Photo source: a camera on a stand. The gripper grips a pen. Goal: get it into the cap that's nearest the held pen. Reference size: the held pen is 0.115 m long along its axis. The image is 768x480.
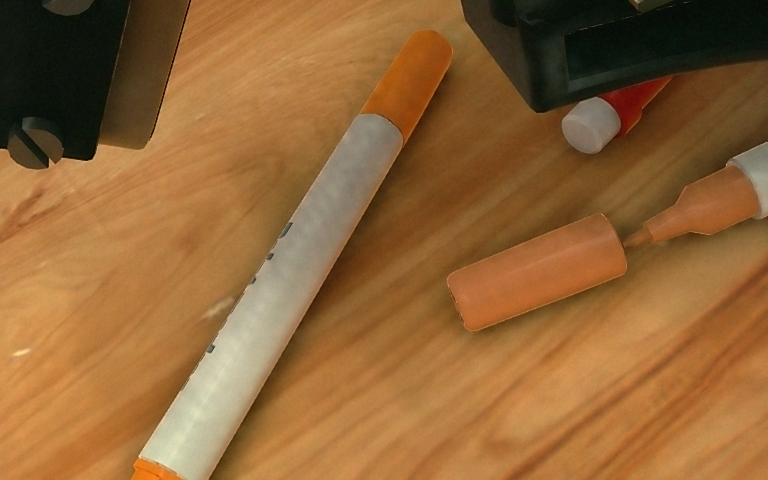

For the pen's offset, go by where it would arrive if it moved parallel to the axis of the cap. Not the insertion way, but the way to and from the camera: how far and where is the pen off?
2 mm too far from the camera
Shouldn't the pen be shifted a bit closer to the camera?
Yes
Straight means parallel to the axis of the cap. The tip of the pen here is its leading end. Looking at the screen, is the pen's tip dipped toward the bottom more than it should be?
Yes
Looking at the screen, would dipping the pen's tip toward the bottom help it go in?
No
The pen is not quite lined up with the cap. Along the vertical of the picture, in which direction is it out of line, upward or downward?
Downward
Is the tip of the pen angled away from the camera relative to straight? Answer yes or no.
yes
